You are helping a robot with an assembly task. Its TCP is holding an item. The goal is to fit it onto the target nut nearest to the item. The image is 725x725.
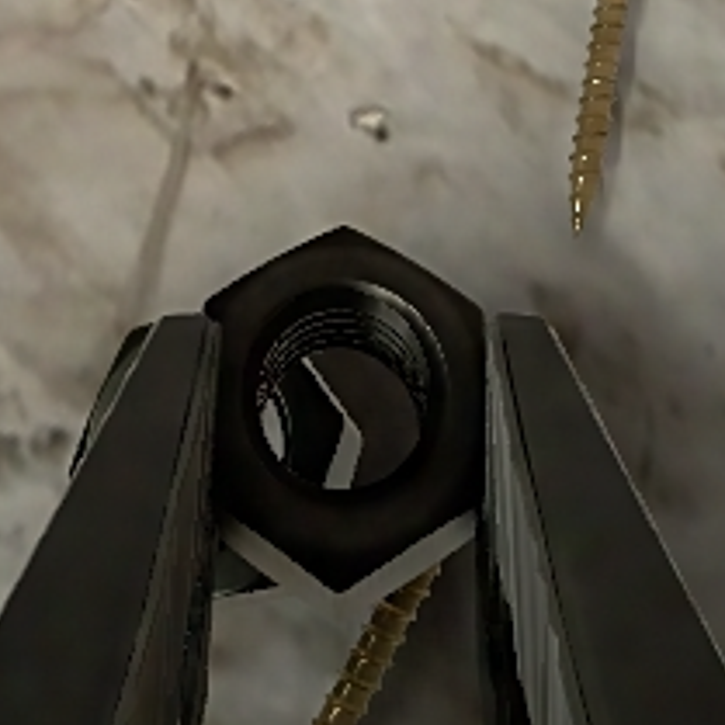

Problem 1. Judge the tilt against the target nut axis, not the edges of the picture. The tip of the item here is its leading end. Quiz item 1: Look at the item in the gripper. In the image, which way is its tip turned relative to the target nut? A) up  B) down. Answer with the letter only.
B
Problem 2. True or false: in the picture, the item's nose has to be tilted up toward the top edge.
True
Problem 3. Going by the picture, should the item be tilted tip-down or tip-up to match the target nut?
tip-up
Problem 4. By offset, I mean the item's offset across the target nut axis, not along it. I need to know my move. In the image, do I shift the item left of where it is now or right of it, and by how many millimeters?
Left of it, 12.5 mm
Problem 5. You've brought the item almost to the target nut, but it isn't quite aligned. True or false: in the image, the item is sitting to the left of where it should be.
False
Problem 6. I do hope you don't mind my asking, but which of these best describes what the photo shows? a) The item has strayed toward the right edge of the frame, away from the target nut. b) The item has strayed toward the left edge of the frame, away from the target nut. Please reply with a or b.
a
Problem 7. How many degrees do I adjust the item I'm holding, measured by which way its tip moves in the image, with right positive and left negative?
9°
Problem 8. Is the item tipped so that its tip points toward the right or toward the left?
Its tip points toward the left.
